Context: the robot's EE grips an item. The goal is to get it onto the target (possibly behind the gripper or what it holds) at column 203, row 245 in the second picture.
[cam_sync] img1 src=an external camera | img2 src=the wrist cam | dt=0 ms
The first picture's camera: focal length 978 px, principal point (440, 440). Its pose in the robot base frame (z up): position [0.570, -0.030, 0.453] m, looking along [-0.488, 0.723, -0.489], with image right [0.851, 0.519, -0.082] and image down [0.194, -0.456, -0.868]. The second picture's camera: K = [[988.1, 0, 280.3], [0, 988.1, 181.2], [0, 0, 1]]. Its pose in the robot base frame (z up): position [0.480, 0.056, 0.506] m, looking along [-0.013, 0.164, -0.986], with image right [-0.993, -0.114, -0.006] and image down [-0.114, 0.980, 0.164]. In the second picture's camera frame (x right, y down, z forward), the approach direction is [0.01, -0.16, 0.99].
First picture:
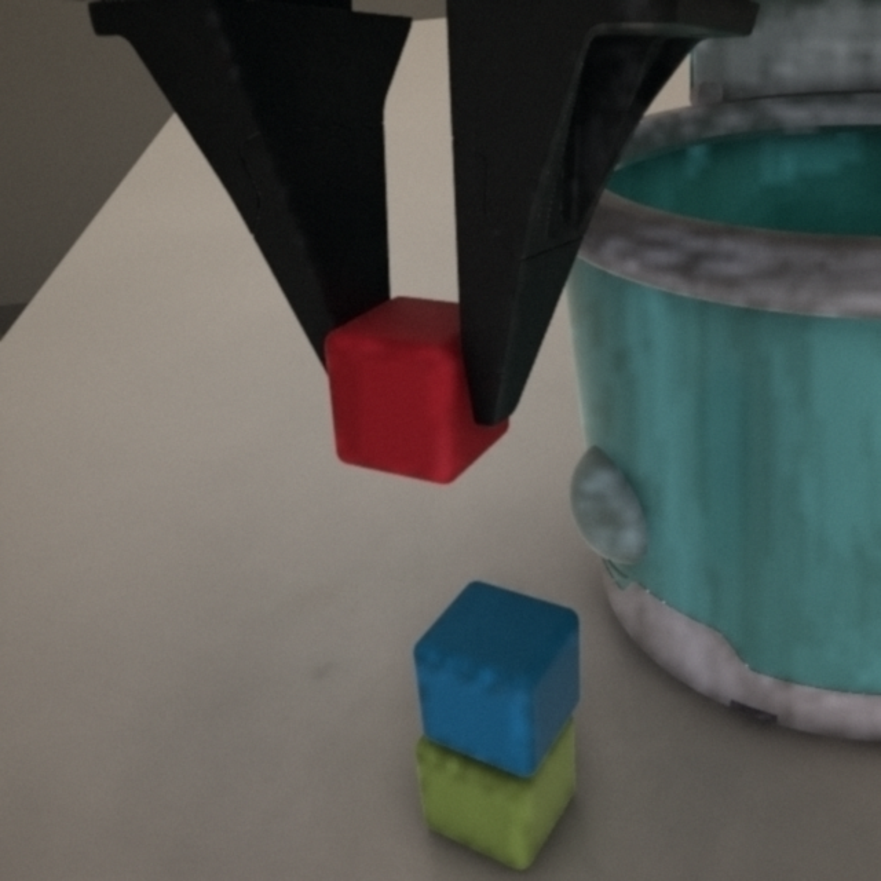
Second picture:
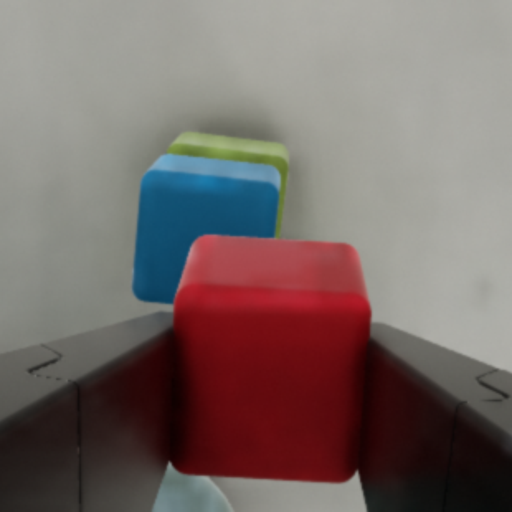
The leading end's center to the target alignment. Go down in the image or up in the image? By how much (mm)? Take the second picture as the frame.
up, 2.6 mm
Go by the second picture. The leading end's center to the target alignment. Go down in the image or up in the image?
up
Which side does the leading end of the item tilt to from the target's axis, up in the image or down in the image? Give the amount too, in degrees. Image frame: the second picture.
up, 4 degrees
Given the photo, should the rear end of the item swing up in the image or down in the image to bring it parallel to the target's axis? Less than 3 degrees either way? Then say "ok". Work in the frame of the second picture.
up
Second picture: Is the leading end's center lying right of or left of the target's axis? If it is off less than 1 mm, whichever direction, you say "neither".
right
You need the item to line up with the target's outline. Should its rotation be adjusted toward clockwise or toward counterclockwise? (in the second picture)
It should be adjusted toward clockwise.
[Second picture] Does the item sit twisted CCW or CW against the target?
It sits twisted 3° CCW.
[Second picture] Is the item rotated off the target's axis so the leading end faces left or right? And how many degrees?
0 degrees
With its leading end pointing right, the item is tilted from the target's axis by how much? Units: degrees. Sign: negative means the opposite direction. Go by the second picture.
0
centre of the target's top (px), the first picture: (496, 625)
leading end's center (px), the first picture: (425, 449)
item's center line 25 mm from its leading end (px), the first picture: (417, 324)
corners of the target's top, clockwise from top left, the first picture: (471, 574), (579, 607), (524, 684), (410, 643)
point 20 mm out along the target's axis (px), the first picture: (490, 543)
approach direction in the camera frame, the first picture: [0.08, 0.87, 0.49]
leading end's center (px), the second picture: (271, 317)
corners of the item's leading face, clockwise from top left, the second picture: (194, 231), (358, 240), (345, 399), (188, 390)
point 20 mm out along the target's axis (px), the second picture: (193, 272)
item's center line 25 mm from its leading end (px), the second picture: (267, 390)
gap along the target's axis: 37.1 mm
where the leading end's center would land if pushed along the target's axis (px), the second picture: (274, 258)
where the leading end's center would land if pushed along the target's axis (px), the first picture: (441, 603)
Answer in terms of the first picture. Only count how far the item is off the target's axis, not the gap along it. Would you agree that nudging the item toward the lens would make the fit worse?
No
